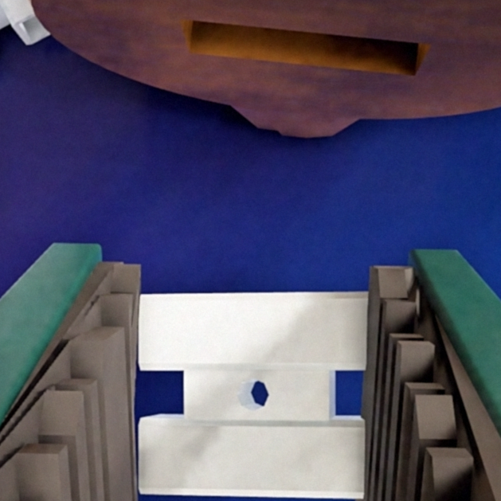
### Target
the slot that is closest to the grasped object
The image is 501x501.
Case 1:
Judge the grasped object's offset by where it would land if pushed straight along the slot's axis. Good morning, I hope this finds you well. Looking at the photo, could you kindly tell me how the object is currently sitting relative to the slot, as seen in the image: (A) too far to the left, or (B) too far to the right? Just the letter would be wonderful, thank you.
A
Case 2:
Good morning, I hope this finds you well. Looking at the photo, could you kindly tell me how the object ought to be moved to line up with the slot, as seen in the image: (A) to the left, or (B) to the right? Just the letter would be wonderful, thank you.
B
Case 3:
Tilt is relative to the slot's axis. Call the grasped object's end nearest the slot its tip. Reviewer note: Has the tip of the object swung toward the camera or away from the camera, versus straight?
The tip has swung 2° away from the camera.
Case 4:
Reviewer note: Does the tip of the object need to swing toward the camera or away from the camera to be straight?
The tip needs to swing 2° toward the camera.
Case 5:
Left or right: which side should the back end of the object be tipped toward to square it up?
Left
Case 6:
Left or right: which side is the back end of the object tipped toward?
Right
